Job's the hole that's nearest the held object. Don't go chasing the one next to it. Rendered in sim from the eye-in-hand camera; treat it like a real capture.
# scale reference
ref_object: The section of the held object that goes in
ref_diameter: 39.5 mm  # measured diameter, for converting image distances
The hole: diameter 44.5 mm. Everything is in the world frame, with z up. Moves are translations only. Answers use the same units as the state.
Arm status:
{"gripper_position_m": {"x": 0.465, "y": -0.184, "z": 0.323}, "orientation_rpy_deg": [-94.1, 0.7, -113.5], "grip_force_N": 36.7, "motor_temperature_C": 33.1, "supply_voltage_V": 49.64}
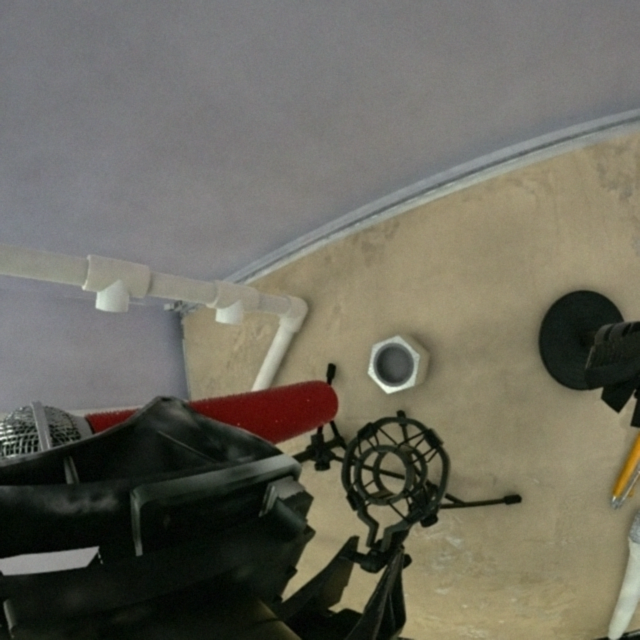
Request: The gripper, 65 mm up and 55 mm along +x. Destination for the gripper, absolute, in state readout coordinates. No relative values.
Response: {"x": 0.520, "y": -0.184, "z": 0.388}
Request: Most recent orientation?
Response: [-94.1, 0.7, -113.5]
